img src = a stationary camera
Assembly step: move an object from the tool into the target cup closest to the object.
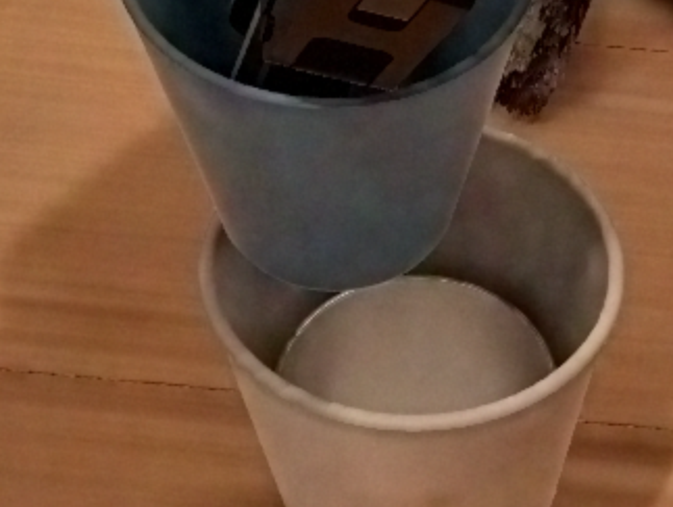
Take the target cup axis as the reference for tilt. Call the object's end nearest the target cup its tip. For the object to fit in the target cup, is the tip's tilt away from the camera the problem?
Yes
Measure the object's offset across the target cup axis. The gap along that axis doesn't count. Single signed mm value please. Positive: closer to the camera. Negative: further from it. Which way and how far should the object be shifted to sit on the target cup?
12.0
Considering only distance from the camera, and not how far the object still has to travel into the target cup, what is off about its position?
It is too far from the camera
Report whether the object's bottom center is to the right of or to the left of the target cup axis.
left
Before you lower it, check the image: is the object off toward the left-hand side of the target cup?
Yes
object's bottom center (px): x=337, y=204
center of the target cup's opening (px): x=413, y=261
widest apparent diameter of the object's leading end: 229 px
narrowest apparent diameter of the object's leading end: 175 px
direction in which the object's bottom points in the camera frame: [-0.10, 0.65, 0.75]
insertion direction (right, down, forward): [-0.09, 0.69, 0.72]
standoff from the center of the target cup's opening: 6.5 mm
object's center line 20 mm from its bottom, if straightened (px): x=335, y=142
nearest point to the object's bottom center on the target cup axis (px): x=413, y=242
